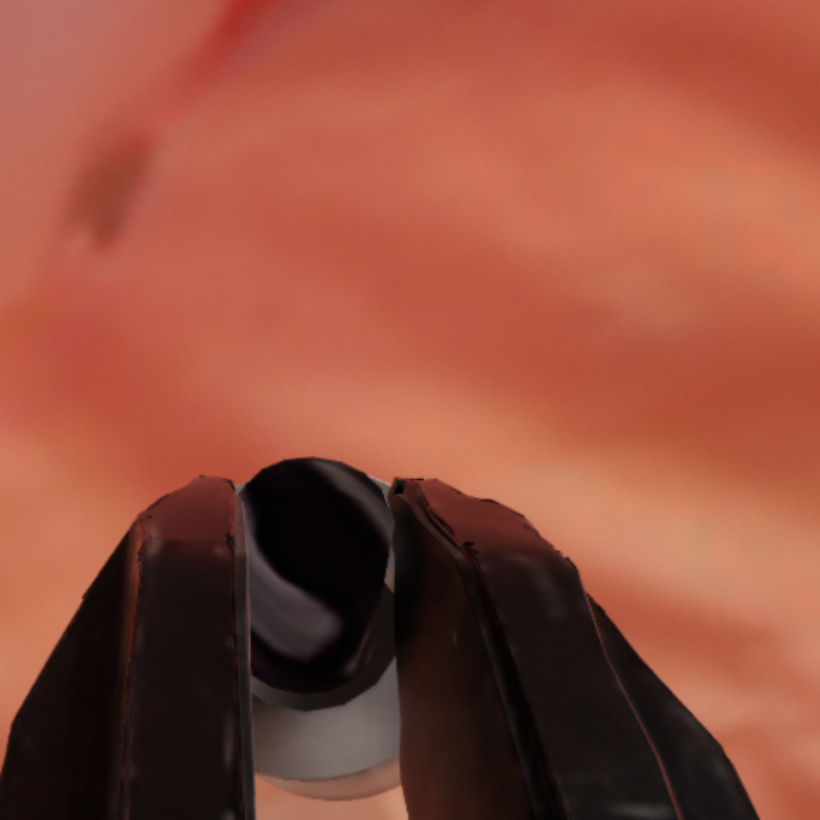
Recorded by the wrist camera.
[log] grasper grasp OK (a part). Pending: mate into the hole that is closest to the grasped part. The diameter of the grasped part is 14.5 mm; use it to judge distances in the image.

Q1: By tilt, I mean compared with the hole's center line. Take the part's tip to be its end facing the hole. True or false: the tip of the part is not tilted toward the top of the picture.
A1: True
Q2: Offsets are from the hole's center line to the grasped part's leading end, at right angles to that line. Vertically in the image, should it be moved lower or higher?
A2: Higher
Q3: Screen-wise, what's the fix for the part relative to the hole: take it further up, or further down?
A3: Take it further up on the screen.
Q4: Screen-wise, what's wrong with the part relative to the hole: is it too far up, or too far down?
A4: It's too far down on the screen.
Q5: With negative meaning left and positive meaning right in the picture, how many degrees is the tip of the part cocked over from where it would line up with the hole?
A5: -11.9°
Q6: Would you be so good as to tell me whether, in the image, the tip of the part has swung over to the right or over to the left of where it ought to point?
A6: It has swung 11.9° over to the left.
